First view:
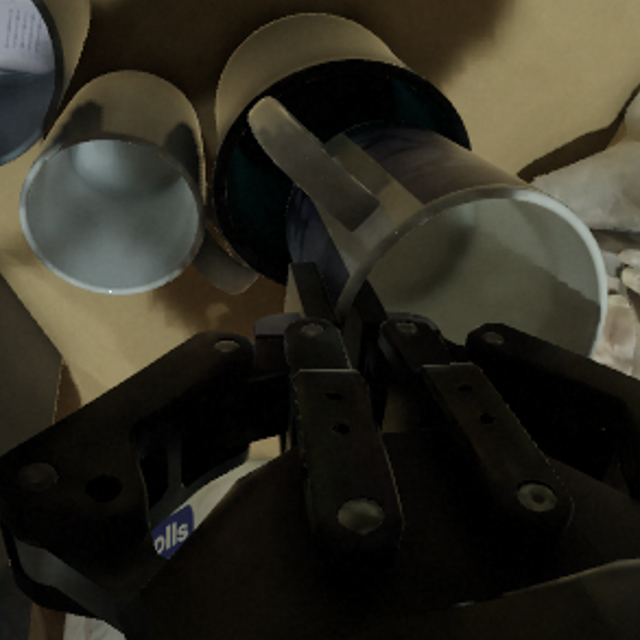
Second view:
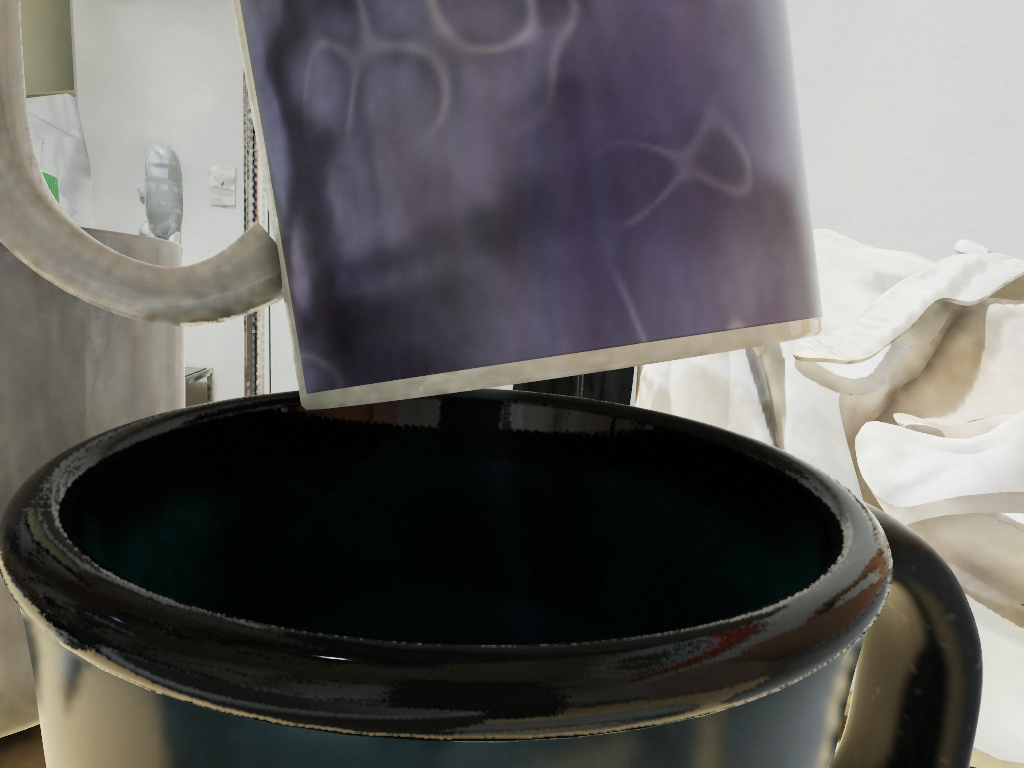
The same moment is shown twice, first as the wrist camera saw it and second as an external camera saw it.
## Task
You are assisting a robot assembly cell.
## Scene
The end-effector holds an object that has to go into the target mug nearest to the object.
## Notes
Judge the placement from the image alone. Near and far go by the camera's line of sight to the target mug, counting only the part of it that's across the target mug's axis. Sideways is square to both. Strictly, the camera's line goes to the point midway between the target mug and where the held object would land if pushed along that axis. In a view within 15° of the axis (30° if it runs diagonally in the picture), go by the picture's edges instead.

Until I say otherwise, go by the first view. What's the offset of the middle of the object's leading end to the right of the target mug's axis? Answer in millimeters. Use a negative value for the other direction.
8.0
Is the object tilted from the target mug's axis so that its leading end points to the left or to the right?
left
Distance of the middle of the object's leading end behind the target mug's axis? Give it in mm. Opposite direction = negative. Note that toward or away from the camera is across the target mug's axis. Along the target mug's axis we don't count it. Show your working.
The first view: leading end at [382, 218], target mug at [348, 191]
The second view: leading end at [552, 370], target mug at [476, 445]
Let g be the gap along the axis, d the offset away from the first view's camera, and s the offset to the right in the first view
s ≈ 8.0 mm
In the first view it looks 14.5 mm out along the axis: 0.53 g + 0.85 d - 0.03 s = 14.5
In the second view it looks 12.1 mm out along the axis: 0.97 g - 0.02 d + 0.26 s = 12.1
Solving: g = 10.6 mm, d = 10.8 mm
Answer: 10.8
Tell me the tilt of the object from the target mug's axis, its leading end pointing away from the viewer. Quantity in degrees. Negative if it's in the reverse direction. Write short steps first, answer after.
Leading end at [382, 218]
50 mm back along its center line: [426, 270]
If it were straight, that would be at [420, 303]
The difference has a component of 24.6 px toward the viewer
At about 2.38 px/mm, that's 24.6 / 2.38 = 10.3 mm
Its rear end leans asin(10.3 / 50) = 12° that way, so its leading end points away from the viewer
Answer: 12
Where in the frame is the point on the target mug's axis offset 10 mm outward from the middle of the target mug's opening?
[353, 204]
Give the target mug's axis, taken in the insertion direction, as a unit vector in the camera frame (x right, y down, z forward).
[0.00, -0.56, 0.83]
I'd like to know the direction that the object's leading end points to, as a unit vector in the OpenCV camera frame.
[0.00, -0.36, 0.93]
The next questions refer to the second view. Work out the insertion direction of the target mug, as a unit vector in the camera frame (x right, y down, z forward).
[-0.06, 0.99, 0.15]
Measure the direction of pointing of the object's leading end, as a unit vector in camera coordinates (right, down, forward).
[0.15, 0.99, 0.04]
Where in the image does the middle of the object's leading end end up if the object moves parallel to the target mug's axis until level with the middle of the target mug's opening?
[548, 436]
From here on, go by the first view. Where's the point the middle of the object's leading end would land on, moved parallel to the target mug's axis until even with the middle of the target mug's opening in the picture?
[376, 204]
